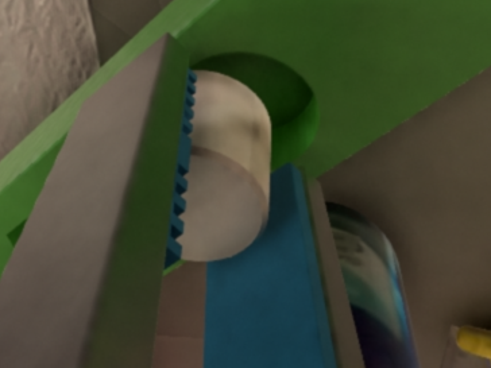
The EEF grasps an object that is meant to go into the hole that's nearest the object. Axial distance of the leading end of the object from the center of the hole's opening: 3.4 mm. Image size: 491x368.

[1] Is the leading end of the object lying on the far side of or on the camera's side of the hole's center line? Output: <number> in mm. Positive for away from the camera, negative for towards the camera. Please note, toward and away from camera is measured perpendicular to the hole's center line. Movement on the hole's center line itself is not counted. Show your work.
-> Leading end at [204, 126], hole at [244, 115]
Gap along the axis ≈ 3.4 mm
Pushed straight in, it lands at [206, 116]
Its miss has a component of 5.9 px away from the camera
Scale that way ≈ 3.87 px/mm
Offset = 5.9 / 3.87 = 1.5 mm
=> 1.5
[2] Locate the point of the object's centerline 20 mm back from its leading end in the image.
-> [191, 197]
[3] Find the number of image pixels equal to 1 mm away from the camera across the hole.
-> 3.9
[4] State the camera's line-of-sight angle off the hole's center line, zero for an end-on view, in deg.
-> 37°
